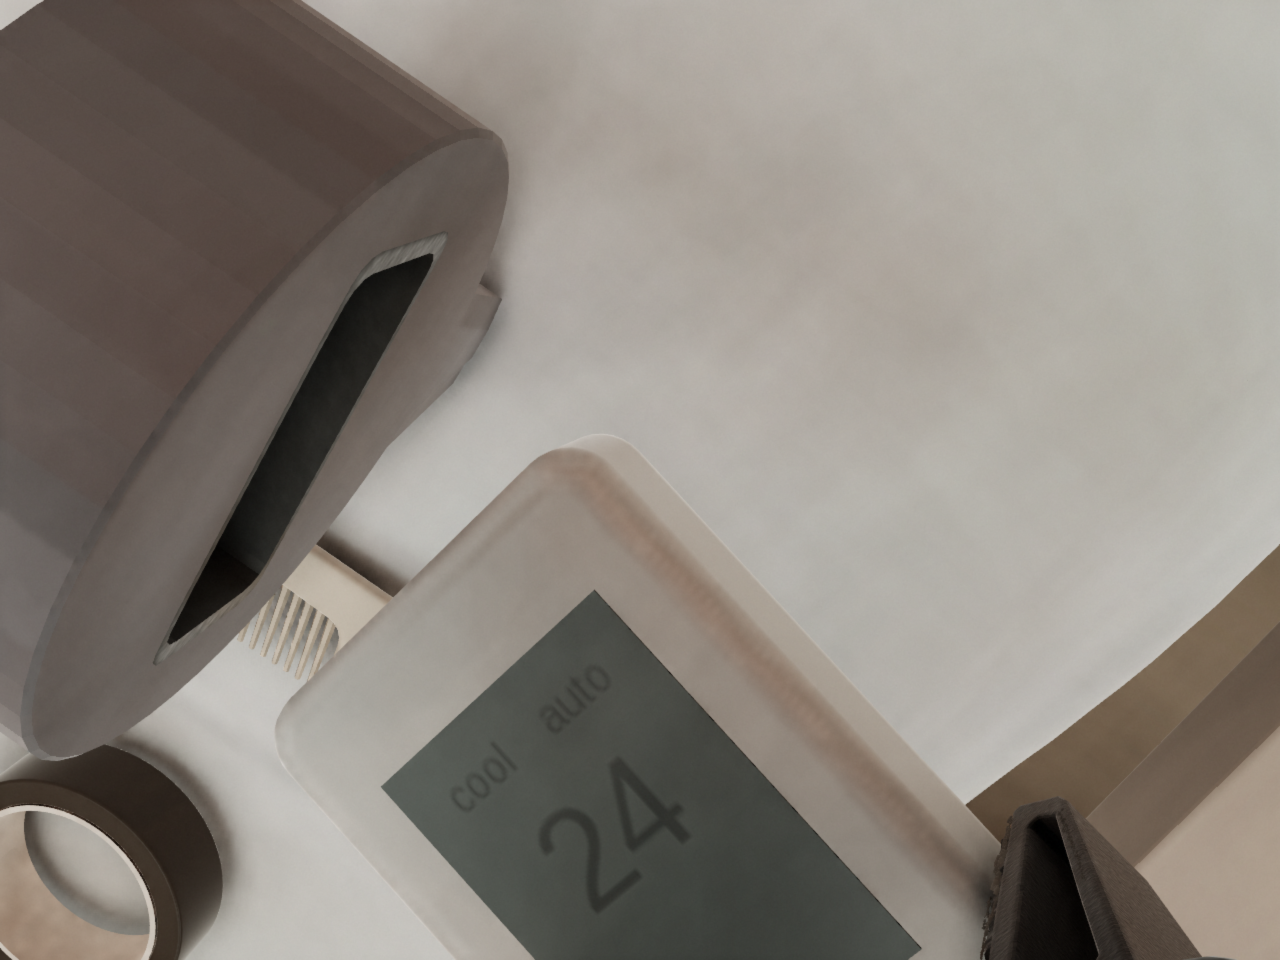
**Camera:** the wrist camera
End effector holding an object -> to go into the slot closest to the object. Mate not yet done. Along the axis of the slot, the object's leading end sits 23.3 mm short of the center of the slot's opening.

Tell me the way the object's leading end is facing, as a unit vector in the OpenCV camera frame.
[-0.68, -0.74, 0.04]
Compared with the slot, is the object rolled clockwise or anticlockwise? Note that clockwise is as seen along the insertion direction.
clockwise
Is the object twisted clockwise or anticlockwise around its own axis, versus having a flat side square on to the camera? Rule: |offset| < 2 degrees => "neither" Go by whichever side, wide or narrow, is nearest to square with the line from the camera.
anticlockwise
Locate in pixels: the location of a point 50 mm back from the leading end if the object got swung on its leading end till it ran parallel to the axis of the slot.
(800, 827)
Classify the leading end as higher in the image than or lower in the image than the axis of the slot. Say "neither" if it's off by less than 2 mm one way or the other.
lower
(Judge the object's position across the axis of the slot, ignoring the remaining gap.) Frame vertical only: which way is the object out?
Toward the bottom
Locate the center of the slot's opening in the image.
(300, 451)
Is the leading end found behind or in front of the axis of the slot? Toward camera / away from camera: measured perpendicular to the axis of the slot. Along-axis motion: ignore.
in front
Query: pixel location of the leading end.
(429, 571)
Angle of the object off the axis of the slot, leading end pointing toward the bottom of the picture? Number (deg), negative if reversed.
-13
